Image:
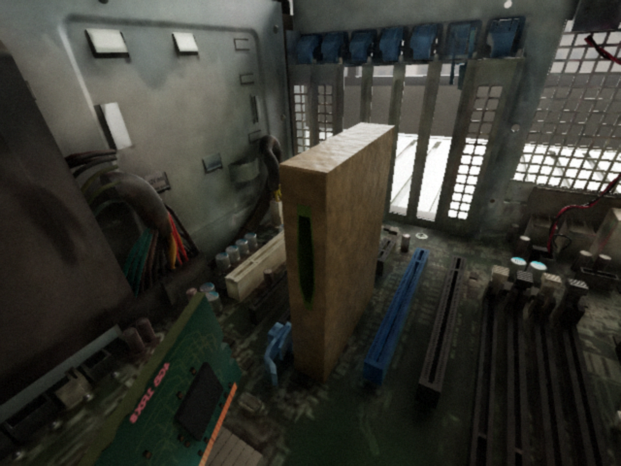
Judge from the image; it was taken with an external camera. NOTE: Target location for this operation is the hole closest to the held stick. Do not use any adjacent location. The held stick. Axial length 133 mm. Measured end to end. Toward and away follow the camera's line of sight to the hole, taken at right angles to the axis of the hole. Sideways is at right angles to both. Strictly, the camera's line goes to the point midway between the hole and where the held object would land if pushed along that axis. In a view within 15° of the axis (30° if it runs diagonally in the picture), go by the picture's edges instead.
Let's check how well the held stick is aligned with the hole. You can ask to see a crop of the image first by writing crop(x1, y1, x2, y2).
crop(50, 90, 400, 440)
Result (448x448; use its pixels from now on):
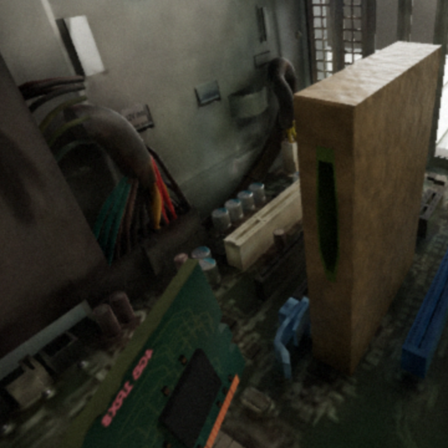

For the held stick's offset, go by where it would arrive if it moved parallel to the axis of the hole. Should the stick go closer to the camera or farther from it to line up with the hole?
Farther

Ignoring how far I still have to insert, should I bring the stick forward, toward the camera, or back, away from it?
I should bring it back.

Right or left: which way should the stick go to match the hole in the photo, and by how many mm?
Right, 1.9 mm

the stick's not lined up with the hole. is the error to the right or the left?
to the left

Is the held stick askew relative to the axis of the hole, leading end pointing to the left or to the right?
Left

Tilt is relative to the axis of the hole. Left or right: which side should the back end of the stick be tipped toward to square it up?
Left

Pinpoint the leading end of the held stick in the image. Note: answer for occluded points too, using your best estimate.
(221,319)

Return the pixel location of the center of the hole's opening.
(327,222)

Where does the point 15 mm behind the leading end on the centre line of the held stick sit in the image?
(170,419)

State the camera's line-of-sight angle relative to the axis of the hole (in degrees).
48°

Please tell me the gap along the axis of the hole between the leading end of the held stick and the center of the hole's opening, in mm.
33.3 mm

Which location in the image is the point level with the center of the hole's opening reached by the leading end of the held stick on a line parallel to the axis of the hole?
(325,212)

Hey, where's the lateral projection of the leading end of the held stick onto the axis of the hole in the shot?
(226,330)
